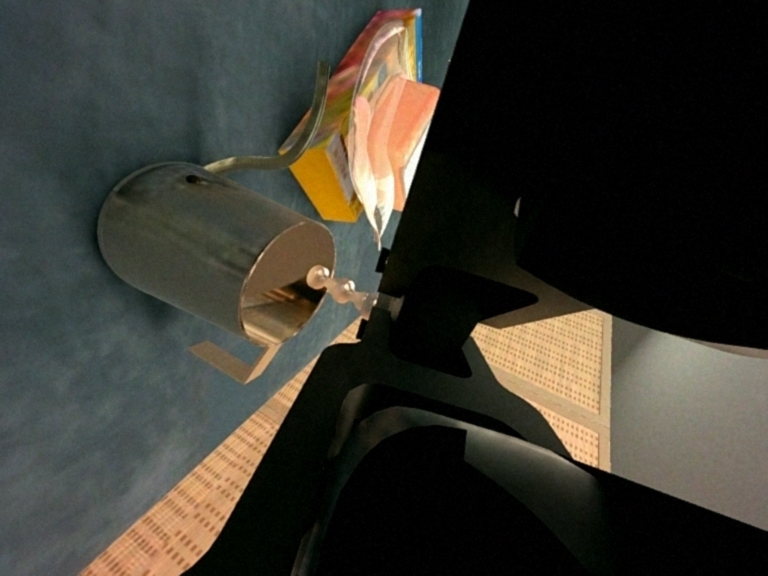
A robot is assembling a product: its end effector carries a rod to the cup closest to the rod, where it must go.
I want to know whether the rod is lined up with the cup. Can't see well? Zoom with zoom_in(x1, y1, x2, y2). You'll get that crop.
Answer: zoom_in(130, 50, 440, 360)
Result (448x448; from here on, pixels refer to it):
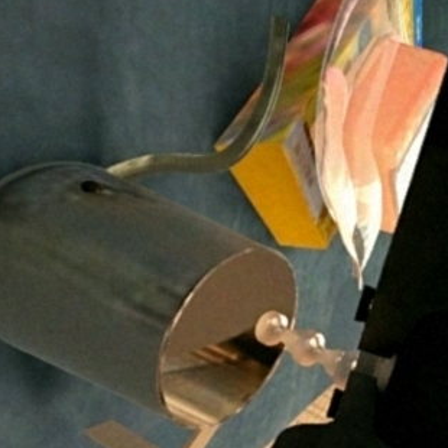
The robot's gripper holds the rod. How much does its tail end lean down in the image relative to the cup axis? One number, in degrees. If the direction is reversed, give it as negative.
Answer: +3
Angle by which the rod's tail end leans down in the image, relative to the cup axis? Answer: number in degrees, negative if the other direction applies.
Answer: +3
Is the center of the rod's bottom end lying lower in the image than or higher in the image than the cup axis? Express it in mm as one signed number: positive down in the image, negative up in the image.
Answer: -8.3
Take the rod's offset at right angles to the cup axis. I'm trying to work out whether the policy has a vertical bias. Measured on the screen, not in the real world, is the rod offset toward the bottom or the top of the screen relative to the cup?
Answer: Top
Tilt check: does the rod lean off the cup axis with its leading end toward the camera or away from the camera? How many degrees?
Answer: Away, 7°
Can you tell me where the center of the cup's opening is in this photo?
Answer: (242, 341)
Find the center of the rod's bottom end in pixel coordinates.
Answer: (267, 325)
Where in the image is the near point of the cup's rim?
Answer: (180, 316)
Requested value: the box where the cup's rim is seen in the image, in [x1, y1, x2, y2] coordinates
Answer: [163, 251, 295, 426]
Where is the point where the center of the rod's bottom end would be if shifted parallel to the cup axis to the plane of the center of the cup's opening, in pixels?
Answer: (253, 319)
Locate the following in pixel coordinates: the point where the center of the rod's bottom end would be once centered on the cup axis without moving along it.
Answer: (256, 347)
